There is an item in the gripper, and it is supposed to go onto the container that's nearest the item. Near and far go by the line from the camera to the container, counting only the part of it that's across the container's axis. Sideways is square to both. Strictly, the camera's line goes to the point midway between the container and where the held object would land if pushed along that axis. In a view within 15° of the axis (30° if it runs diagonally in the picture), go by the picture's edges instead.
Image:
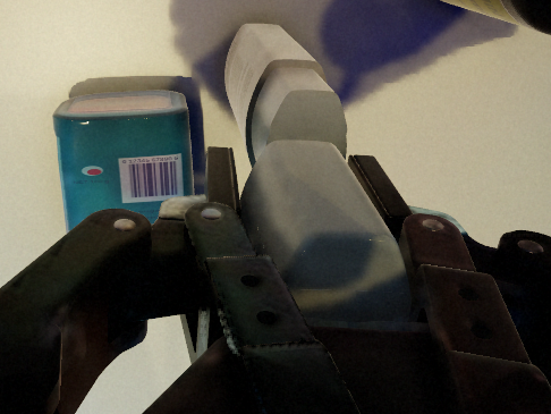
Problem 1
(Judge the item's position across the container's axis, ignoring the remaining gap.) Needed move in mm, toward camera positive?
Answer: 3 mm
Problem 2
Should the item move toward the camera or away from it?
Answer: toward
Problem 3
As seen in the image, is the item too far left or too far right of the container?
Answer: Too far left
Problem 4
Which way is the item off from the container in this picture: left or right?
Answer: left
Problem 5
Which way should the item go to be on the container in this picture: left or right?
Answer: right
